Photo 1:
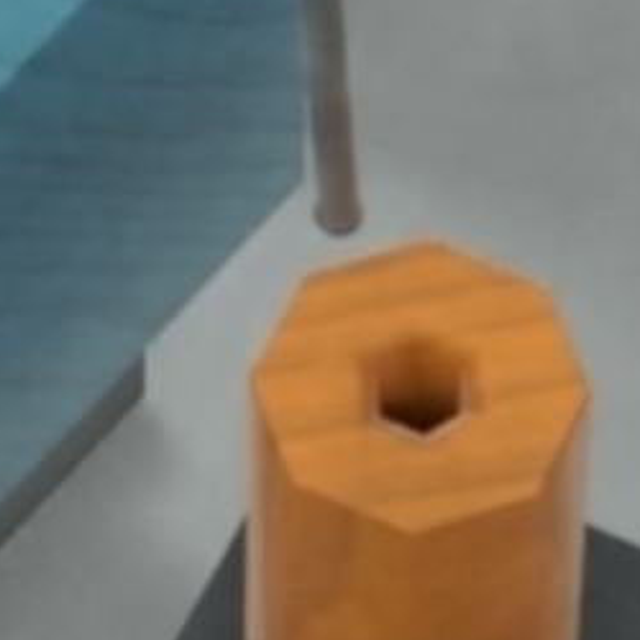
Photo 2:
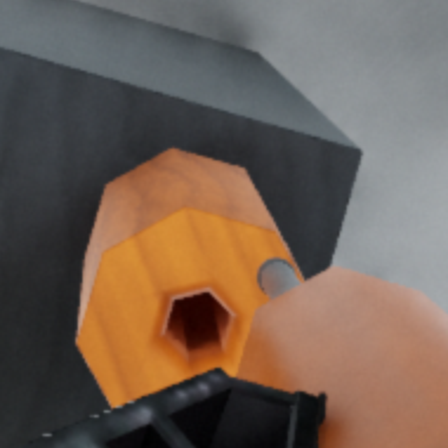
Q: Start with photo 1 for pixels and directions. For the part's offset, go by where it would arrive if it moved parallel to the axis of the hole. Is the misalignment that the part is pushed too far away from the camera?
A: Yes
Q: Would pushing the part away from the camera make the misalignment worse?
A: Yes
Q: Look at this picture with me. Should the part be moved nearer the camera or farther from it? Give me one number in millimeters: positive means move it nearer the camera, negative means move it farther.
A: +7.4 mm
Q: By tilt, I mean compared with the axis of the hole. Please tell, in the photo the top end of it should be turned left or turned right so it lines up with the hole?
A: right
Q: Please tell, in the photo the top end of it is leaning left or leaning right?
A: left
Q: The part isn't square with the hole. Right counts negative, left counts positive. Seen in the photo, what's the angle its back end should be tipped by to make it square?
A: -3°
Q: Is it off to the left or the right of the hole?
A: left
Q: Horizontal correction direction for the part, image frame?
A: right
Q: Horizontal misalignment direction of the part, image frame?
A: left
